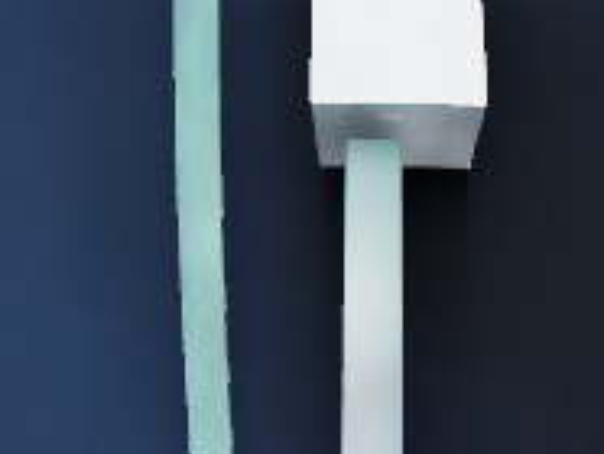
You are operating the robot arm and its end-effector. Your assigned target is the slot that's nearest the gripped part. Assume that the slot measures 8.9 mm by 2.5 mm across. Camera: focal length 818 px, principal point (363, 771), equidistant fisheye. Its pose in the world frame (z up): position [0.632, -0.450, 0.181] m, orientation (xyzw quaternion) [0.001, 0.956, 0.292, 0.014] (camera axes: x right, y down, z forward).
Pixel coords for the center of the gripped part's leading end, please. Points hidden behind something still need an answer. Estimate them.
(373, 142)

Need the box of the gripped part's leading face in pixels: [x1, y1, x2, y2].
[346, 139, 400, 146]

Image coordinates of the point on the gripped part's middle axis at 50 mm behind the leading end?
(372, 444)

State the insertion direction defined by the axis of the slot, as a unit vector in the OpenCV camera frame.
[0.00, -0.96, -0.27]

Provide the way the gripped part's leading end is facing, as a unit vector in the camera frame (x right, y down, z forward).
[0.01, -0.99, -0.14]

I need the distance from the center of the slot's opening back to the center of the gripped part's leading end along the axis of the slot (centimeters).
0.21 cm

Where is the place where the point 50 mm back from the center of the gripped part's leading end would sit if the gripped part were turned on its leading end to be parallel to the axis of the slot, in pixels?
(374, 452)

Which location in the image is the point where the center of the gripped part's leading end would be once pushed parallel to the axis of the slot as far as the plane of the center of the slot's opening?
(373, 131)

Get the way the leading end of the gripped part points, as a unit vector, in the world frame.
[0.00, -0.90, -0.43]

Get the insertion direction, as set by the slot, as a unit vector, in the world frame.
[0.00, -0.95, -0.32]

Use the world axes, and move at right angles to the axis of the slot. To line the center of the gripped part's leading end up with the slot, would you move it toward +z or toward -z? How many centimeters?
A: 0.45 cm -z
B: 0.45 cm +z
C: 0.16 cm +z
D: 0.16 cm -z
B

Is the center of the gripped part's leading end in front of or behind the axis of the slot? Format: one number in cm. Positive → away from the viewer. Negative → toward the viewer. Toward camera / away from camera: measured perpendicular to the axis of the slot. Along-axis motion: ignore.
0.48

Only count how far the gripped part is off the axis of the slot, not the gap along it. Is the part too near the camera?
No

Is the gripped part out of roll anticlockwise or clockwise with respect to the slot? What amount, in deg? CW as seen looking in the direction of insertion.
Hard to tell from this view: probably between 23.0° clockwise and 5.0° anticlockwise. A closer look or another angle would help.

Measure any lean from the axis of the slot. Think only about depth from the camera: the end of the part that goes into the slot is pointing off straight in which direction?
Away from the camera

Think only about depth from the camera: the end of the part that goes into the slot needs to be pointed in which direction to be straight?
Toward the camera

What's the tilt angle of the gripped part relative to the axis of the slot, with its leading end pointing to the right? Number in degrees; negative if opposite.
0.3
